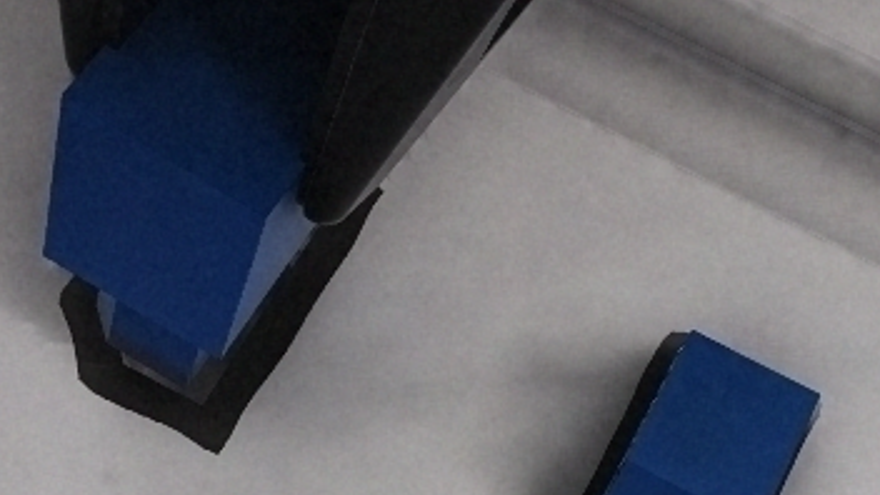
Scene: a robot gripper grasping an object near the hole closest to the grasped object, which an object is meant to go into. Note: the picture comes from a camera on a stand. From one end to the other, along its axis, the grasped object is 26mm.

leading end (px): (197, 270)
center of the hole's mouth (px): (210, 268)
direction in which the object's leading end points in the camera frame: [-0.32, 0.44, 0.84]
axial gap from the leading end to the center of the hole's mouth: 4 mm
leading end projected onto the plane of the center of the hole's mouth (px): (203, 296)
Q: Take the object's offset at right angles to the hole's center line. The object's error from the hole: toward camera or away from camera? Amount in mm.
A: Toward camera, 2 mm.
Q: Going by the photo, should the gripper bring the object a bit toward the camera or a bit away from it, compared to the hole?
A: A bit away from the camera, 2 mm.
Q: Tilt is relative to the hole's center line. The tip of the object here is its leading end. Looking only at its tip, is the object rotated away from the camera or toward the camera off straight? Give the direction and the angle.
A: Toward the camera, 3°
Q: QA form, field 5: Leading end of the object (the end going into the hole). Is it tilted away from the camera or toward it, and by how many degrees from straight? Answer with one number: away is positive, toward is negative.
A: -3°
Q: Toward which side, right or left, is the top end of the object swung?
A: right
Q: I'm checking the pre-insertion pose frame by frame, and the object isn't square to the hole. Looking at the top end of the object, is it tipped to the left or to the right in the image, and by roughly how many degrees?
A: To the right, about 14°
